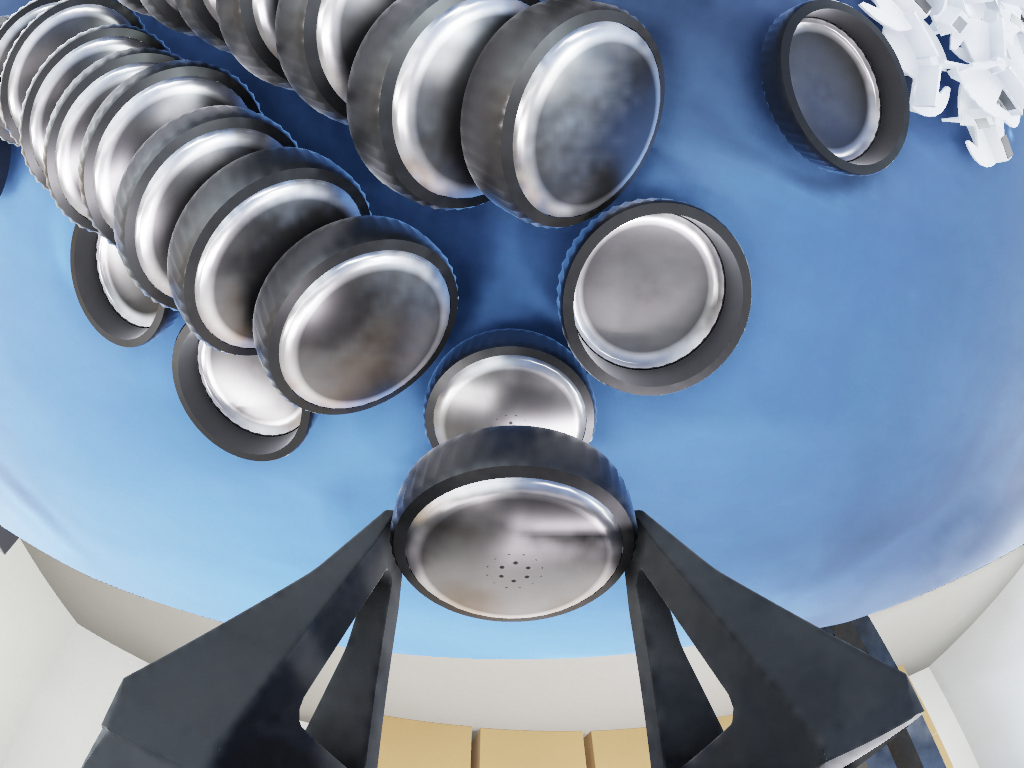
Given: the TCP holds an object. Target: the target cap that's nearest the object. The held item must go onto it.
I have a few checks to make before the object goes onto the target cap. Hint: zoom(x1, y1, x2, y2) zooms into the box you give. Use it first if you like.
zoom(350, 350, 690, 690)
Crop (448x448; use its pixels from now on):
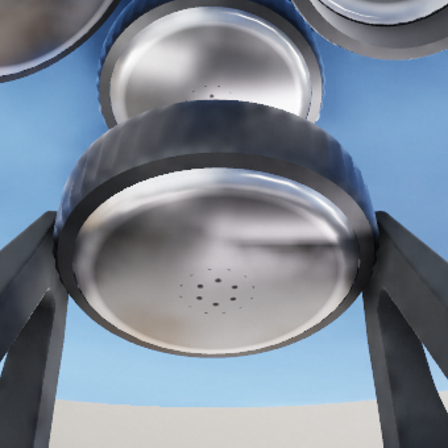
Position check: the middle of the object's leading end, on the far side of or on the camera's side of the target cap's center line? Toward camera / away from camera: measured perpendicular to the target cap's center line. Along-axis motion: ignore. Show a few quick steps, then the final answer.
Leading end at (215, 224), target cap at (210, 107)
Gap along the axis ≈ 37.5 mm
Pushed straight on, it lands at (212, 114)
Its miss has a component of 6.5 px away from the camera
Scale that way ≈ 3.51 px/mm
Offset = 6.5 / 3.51 = 1.9 mm
So: Far side
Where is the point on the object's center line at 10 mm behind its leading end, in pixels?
(216, 264)
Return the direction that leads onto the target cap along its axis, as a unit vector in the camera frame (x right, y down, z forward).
[-0.01, -0.45, 0.89]
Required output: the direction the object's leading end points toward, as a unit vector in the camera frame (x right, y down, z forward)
[-0.01, -0.46, 0.89]
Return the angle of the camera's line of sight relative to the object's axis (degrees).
45
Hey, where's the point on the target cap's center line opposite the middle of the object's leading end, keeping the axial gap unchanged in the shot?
(213, 217)
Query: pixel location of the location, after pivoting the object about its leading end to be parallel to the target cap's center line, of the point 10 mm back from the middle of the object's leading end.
(216, 264)
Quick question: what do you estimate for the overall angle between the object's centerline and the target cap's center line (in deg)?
1
